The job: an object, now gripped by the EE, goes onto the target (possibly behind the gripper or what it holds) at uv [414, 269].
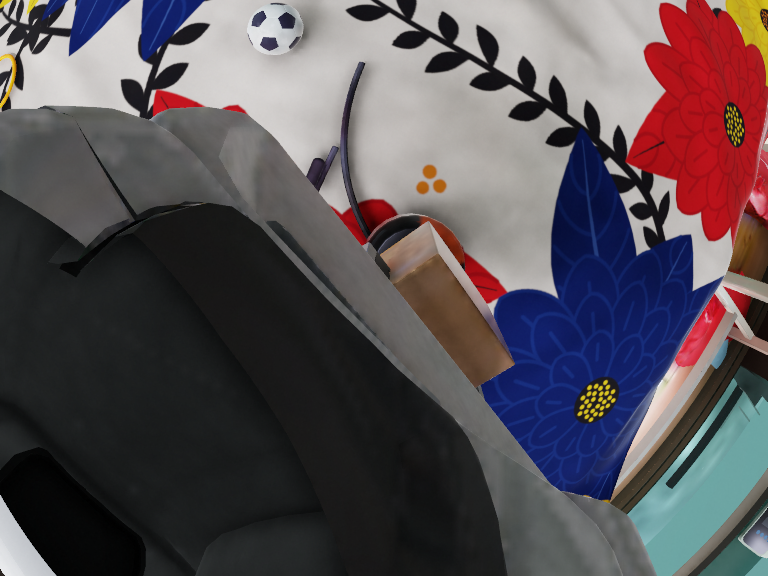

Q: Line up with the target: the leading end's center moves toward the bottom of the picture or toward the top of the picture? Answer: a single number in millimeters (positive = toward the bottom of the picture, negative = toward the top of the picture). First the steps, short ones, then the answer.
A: Leading end at (414, 295), target at (414, 269)
Gap along the axis ≈ 15.8 mm
Pushed straight on, it lands at (411, 288)
Its miss has a component of 18.9 px toward the bottom of the picture
Scale that way ≈ 1.71 px/mm
Offset = 18.9 / 1.71 = 11.1 mm
Final answer: -11.1

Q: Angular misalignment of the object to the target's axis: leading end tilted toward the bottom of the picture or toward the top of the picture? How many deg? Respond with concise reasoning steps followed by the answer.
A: Leading end at (414, 295)
10 mm back along its center line: (415, 303)
If it were straight, that would be at (417, 301)
The difference has a component of 2.6 px toward the bottom of the picture
At about 1.88 px/mm, that's 2.6 / 1.88 = 1.4 mm
Its back end leans asin(1.4 / 10) = 8° that way, so its leading end points toward the top of the picture
Final answer: up, 8°

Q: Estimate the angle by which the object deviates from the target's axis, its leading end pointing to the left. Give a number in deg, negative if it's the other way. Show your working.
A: Leading end at (414, 295)
10 mm back along its center line: (415, 303)
If it were straight, that would be at (417, 301)
The difference has a component of 1.9 px to the left
At about 1.94 px/mm, that's 1.9 / 1.94 = 1.0 mm
Its back end leans asin(1.0 / 10) = 6° that way, so its leading end points to the right
Final answer: -6
